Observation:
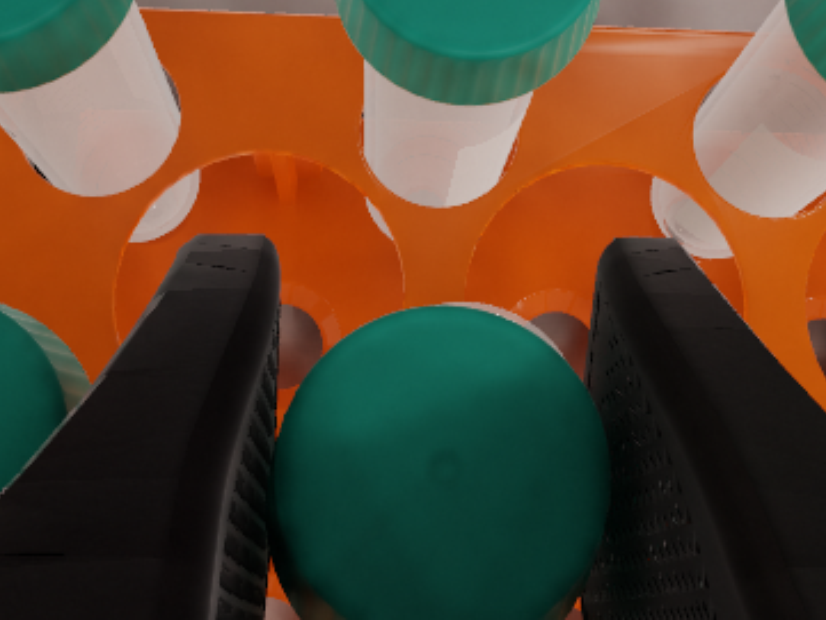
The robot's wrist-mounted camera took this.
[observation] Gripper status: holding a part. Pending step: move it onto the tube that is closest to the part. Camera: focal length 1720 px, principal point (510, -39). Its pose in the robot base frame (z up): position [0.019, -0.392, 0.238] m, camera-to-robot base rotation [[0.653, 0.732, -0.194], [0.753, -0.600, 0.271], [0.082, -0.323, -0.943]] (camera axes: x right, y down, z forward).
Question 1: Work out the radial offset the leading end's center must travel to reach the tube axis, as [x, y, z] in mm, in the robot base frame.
[-2.7, 5.0, 0.0]
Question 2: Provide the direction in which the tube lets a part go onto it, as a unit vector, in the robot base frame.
[0.00, 0.00, -1.00]
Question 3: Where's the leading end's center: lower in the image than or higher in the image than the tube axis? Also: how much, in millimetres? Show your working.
Leading end at (434, 506), tube at (463, 425)
Gap along the axis ≈ 4.0 mm
Pushed straight on, it lands at (431, 507)
Its miss has a component of 82.8 px toward the bottom of the picture
Scale that way ≈ 15.62 px/mm
Offset = 82.8 / 15.62 = 5.3 mm
Answer: lower, 5.3 mm
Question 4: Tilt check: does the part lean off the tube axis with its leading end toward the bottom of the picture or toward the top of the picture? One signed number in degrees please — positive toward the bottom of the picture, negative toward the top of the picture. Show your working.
Leading end at (434, 506)
10 mm back along its center line: (443, 471)
If it were straight, that would be at (440, 502)
The difference has a component of 31.0 px toward the top of the picture
At about 17.83 px/mm, that's 31.0 / 17.83 = 1.7 mm
Its rear end leans asin(1.7 / 10) = 10° that way, so its leading end points toward the bottom of the picture
Answer: 10
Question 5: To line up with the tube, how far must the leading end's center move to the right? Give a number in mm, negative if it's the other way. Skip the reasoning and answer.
2.0
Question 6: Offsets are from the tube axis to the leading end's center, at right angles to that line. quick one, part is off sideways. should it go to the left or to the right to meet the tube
to the right
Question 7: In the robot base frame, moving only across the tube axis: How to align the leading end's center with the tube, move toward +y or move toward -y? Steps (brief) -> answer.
Move to the right ≈ 2.0 mm, along [0.66, 0.76, 0.00]
Move toward the bottom of the picture ≈ -5.3 mm, along [0.76, -0.66, 0.00]
y: 2.0 × 0.76 + -5.3 × -0.66 = 5.0 mm
Answer: +y
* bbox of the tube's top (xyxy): [339, 302, 583, 555]
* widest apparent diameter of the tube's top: 253 px
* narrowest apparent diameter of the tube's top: 242 px
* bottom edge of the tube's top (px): (462, 555)
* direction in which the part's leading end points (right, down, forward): [-0.09, 0.48, 0.87]
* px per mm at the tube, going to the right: 14.9
